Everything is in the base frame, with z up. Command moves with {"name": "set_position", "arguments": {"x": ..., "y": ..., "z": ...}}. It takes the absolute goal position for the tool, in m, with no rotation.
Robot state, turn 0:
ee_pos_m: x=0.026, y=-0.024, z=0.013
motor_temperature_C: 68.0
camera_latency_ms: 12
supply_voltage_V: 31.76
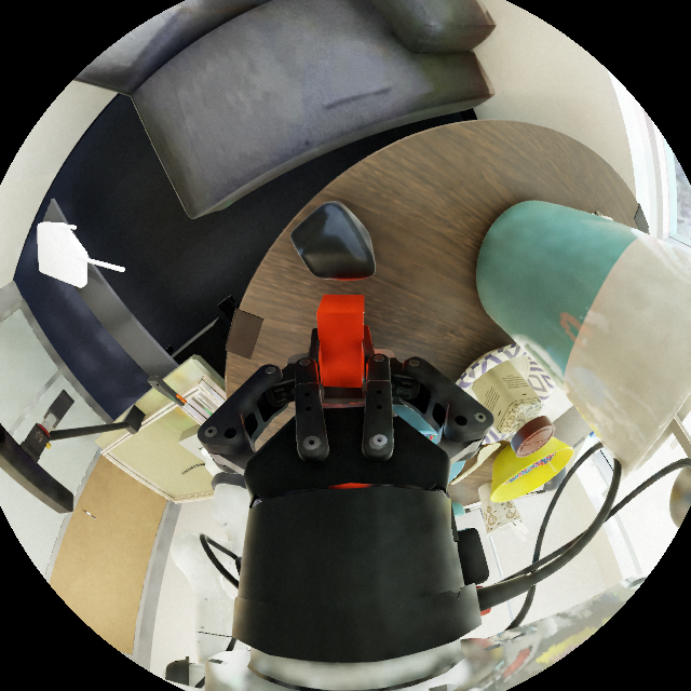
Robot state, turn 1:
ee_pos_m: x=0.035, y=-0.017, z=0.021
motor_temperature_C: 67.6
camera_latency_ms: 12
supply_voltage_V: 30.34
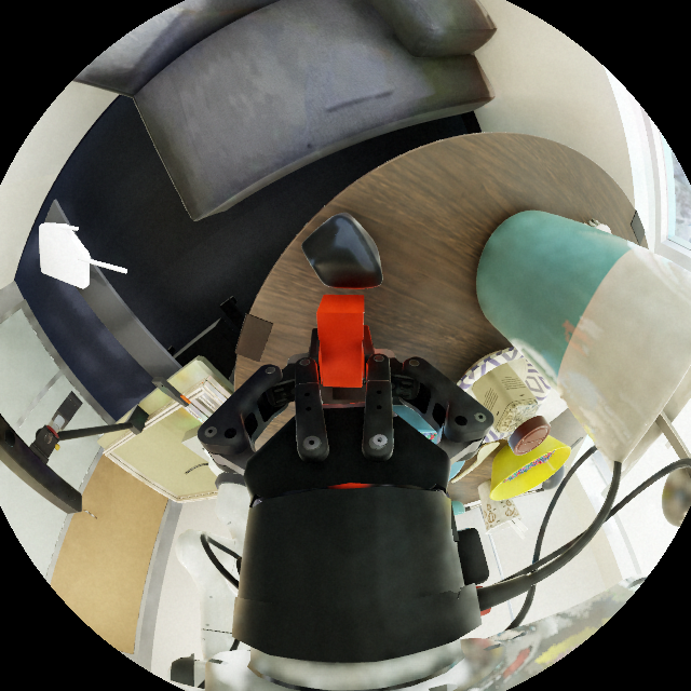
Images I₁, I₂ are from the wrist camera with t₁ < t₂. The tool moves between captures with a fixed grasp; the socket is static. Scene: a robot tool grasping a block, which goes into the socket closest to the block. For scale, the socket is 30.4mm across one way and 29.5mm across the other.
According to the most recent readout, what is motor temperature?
67.6 C

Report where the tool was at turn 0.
x=0.026, y=-0.024, z=0.013

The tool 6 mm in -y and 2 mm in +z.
{"name": "set_position", "arguments": {"x": 0.035, "y": -0.023, "z": 0.023}}
